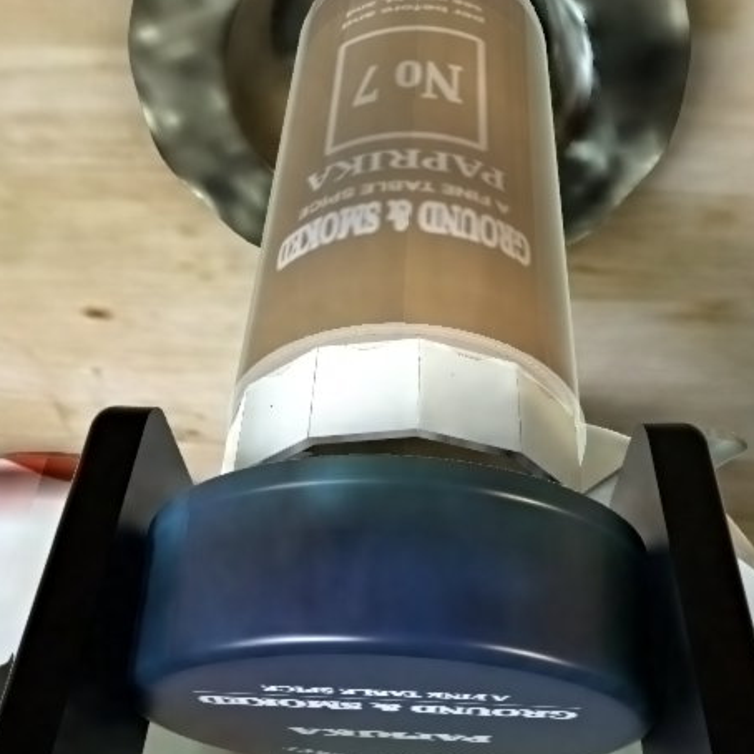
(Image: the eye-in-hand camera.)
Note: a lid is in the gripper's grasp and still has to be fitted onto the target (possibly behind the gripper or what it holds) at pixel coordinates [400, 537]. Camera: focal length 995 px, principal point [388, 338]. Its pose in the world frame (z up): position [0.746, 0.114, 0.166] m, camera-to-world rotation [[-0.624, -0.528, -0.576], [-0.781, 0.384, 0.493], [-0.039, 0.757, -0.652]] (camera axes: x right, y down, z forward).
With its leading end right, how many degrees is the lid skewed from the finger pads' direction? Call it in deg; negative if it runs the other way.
1

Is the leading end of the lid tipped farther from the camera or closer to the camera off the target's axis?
closer

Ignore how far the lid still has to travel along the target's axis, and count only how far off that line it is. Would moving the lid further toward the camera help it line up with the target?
No

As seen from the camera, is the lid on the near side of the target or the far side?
near

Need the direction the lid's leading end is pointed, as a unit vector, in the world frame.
[0.09, -0.09, -0.99]

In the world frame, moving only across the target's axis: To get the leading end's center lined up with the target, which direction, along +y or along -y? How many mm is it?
+y, 7.7 mm

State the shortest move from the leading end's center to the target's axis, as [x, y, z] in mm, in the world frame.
[-10.1, 7.7, 0.0]
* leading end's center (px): [395, 565]
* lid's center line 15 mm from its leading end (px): [389, 713]
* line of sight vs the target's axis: 61 degrees
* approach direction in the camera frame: [0.04, -0.76, 0.65]
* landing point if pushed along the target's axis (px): [399, 481]
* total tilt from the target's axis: 7 degrees
